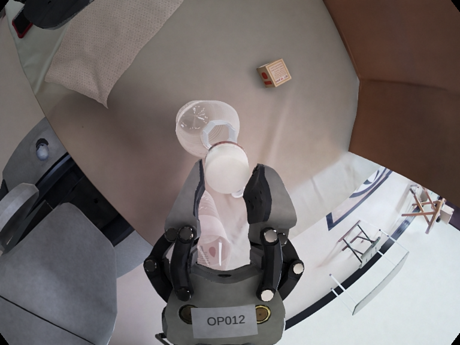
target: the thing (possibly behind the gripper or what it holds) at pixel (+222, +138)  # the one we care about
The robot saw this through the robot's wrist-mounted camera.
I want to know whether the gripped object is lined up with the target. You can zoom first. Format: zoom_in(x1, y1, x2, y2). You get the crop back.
zoom_in(160, 80, 280, 200)
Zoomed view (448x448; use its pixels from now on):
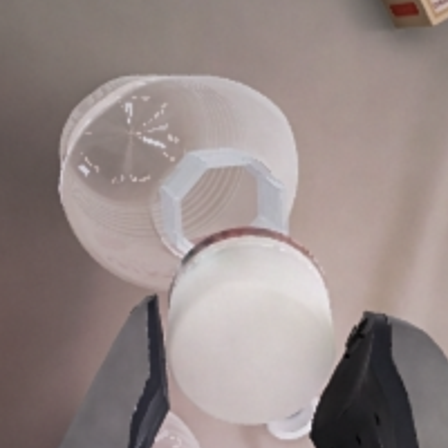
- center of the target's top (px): [232, 216]
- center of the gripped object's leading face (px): [248, 302]
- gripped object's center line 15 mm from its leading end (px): [249, 339]
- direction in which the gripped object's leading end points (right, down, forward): [-0.03, -0.51, 0.86]
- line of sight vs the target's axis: 18 degrees
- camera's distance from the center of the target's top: 15.0 cm
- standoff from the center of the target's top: 10 mm
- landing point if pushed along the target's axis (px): [235, 287]
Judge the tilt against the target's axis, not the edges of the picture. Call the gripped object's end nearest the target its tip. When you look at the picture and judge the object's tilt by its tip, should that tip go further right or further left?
The tip should go further left.
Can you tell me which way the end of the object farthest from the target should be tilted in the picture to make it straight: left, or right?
Right
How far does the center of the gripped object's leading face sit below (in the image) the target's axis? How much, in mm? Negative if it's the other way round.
16
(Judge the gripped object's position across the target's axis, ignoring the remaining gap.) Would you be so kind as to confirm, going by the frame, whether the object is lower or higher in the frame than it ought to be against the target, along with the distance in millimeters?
Lower, 16 mm
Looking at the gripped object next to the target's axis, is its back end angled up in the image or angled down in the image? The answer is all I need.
down
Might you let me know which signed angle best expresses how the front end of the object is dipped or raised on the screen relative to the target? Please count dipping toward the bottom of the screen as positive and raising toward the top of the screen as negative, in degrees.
-8°
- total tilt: 17 degrees
